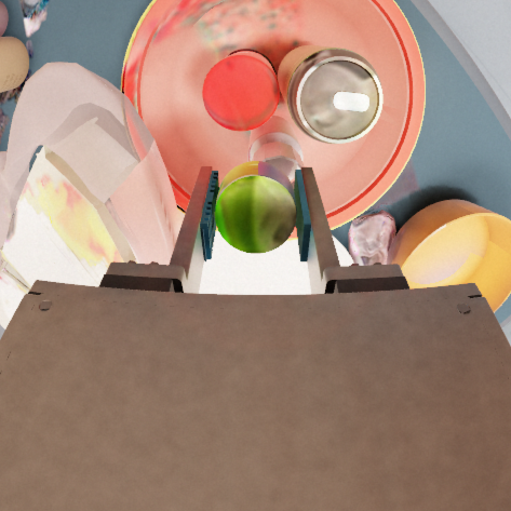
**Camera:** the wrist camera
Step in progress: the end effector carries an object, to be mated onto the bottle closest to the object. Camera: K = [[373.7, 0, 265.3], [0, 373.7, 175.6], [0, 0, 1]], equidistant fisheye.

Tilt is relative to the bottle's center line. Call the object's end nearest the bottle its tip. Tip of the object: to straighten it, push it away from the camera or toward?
Toward
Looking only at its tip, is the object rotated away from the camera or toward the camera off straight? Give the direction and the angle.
Away from the camera, 11°
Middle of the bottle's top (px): (278, 183)
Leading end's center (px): (256, 198)
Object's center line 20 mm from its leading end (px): (256, 208)
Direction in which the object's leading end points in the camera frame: [-0.02, -0.17, 0.99]
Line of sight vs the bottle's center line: 22 degrees
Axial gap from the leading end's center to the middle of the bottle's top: 21.6 mm
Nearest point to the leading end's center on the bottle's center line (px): (280, 198)
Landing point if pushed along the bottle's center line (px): (256, 183)
